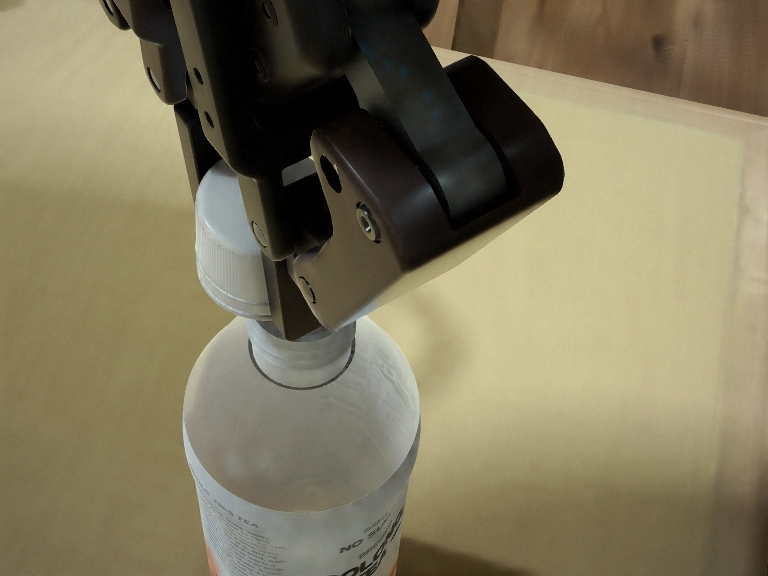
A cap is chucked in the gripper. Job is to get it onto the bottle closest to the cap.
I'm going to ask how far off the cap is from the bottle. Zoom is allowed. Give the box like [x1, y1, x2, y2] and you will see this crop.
[70, 170, 330, 430]
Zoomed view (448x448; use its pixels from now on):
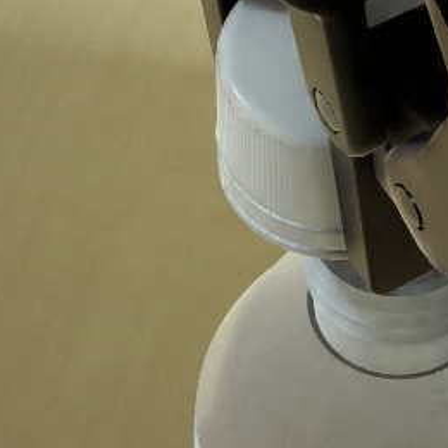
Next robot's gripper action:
Shift the cap 7.3 mm right. Then push it straight on.
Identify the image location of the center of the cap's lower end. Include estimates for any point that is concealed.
(342, 156)
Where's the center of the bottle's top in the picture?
(399, 219)
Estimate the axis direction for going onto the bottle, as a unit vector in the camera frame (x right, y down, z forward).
[-0.05, 0.56, 0.83]
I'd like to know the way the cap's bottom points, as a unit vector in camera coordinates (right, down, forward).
[-0.06, 0.55, 0.83]
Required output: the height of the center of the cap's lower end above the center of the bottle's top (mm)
15.2
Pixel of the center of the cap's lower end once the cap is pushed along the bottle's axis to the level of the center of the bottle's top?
(345, 220)
